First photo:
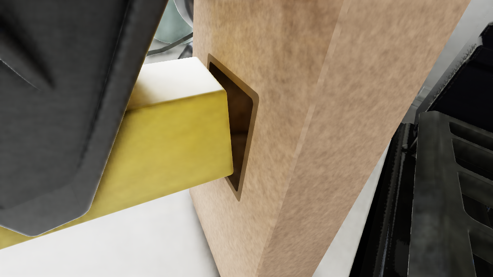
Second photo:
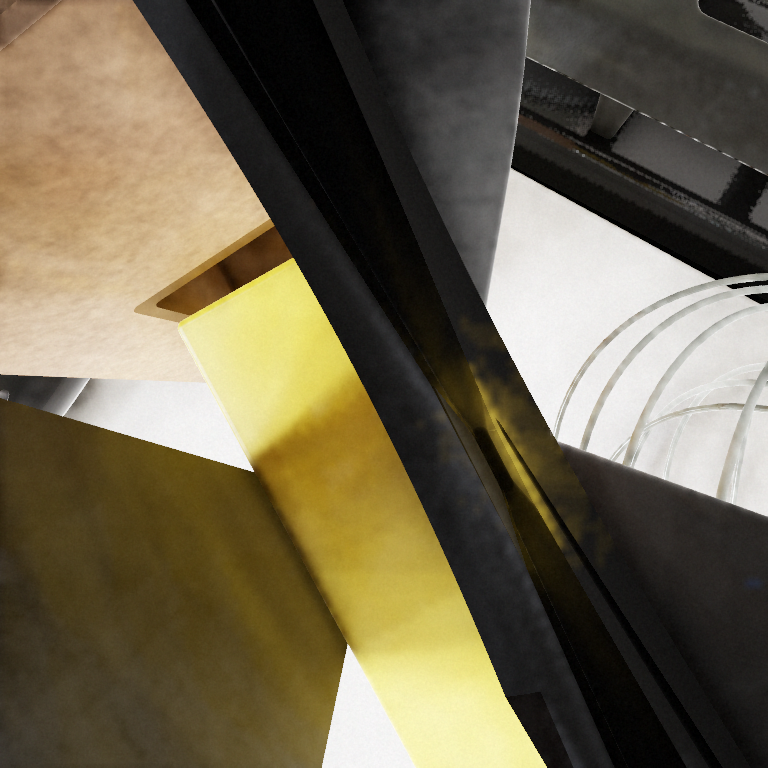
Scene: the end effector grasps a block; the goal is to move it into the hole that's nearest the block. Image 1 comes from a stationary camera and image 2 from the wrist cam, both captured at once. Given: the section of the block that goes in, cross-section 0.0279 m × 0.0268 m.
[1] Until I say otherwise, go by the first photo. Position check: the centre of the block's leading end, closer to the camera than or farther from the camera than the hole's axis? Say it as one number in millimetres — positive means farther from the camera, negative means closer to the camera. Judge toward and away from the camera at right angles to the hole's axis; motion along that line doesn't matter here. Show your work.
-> The first photo: leading end at (215, 113), hole at (222, 124)
The second photo: leading end at (290, 280), hole at (289, 272)
Let g be the gap along the axis, d the offset away from the first photo's camera, and s the offset downward in the first photo
s ≈ -3.5 mm
In the first photo it looks 1.7 mm out along the axis: 0.93 g + 0.36 d + 0.01 s = 1.7
In the second photo it looks -0.4 mm across the axis (right is positive): -0.71 d + 0.7 s = -0.4
Solving: g = 3.0 mm, d = -2.9 mm
Answer: -2.9
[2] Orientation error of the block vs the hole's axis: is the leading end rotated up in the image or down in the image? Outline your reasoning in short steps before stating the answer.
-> Leading end at (215, 113)
20 mm back along its center line: (145, 129)
If it were straight, that would be at (143, 119)
The difference has a component of 10.4 px down in the image
At about 3.75 px/mm, that's 10.4 / 3.75 = 2.8 mm
Its rear end leans asin(2.8 / 20) = 8° that way, so its leading end points up in the image
Answer: Up
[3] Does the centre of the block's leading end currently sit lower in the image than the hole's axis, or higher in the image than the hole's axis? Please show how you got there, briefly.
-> Leading end at (215, 113), hole at (222, 124)
Gap along the axis ≈ 3.0 mm
Pushed straight in, it lands at (225, 112)
Its miss has a component of 11.2 px up in the image
Scale that way ≈ 3.21 px/mm
Offset = 11.2 / 3.21 = 3.5 mm
Answer: Higher
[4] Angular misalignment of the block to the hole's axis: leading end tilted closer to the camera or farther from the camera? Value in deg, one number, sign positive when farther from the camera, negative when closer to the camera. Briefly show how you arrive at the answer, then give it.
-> If it were straight, the block would be seen about 70° from end-on
It's seen about 78° from end-on
Its rear end leans 78 - 70 = 8° farther from the camera, so its leading end points closer to the camera
Answer: -8
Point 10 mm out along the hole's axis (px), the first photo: (191, 127)
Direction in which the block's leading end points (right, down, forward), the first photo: [0.92, -0.26, 0.30]
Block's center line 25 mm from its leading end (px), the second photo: (363, 422)
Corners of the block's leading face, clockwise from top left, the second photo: (170, 324), (351, 222), (381, 246), (249, 318)
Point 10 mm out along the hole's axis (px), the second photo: (316, 325)
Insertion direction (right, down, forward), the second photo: [-0.46, -0.88, 0.12]
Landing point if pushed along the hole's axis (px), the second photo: (281, 263)
